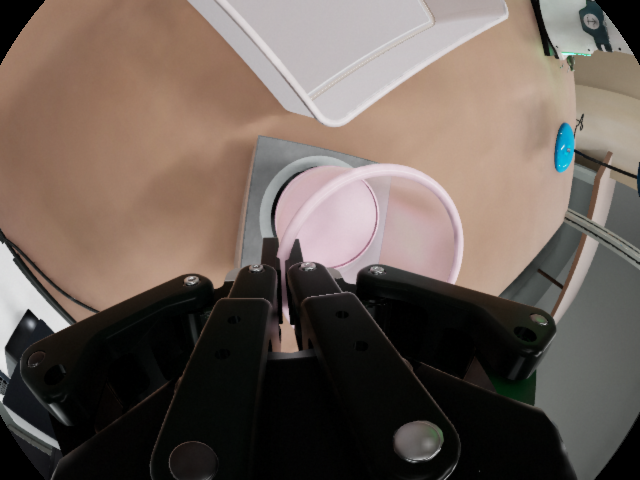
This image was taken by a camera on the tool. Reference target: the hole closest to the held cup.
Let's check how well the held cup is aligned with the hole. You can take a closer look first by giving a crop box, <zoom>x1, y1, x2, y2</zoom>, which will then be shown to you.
<zoom>210, 90, 470, 350</zoom>
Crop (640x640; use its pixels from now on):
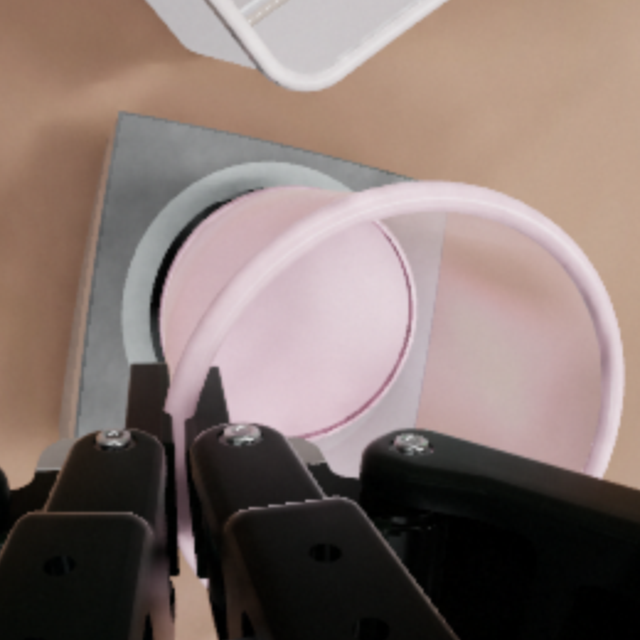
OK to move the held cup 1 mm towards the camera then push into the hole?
Not yet. Swing the held cup's tail end 11° up in the image and 5° away from the camera, pivoting on its leading end. Then make that move, and push it straight in.
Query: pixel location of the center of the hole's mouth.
(277, 316)
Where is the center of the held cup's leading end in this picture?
(291, 318)
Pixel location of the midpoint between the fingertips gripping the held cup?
(174, 415)
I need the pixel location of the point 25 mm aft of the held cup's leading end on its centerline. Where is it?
(314, 339)
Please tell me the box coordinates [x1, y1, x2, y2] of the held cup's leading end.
[159, 186, 412, 439]
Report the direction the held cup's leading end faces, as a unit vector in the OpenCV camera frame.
[-0.22, -0.31, 0.93]
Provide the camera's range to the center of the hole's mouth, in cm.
20.2 cm
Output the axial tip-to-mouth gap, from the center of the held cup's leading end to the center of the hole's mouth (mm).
11
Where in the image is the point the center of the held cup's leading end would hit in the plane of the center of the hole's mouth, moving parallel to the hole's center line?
(279, 316)
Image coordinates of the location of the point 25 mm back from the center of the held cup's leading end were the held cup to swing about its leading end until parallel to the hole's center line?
(325, 324)
